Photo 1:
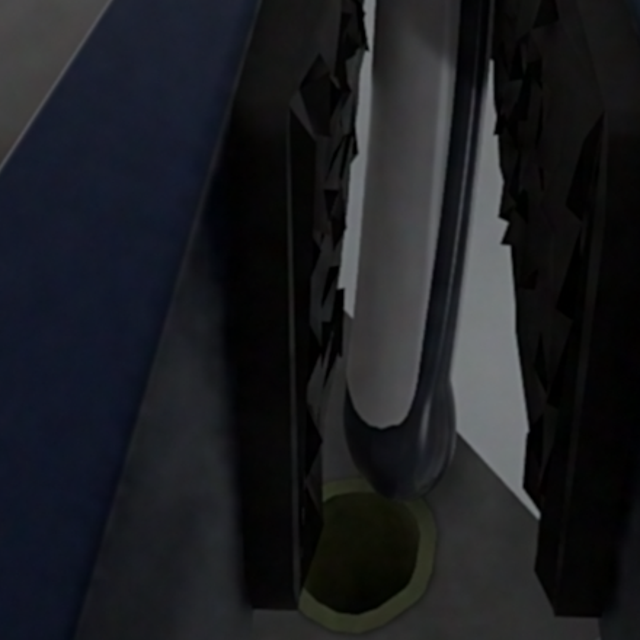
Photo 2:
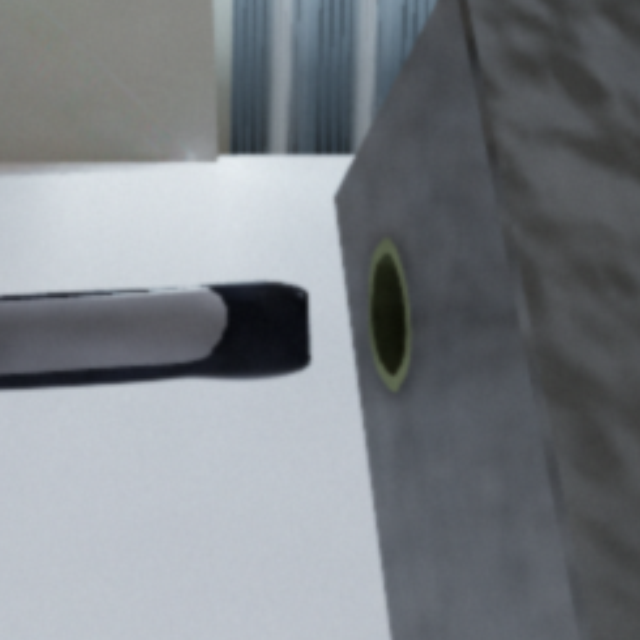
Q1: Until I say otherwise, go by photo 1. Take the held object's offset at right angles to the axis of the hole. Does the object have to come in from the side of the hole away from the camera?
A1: Yes
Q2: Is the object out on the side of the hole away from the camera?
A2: Yes
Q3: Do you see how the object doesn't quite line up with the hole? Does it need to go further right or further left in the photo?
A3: It needs to go further left.
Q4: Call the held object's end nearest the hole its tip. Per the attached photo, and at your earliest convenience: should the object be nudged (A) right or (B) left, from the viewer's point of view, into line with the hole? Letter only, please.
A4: B
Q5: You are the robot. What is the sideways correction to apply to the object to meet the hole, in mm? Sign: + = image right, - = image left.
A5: -5.6 mm
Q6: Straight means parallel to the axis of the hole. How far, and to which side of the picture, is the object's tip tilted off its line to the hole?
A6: 12.6° to the left
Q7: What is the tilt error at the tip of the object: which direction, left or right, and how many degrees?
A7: Left, 12.6°
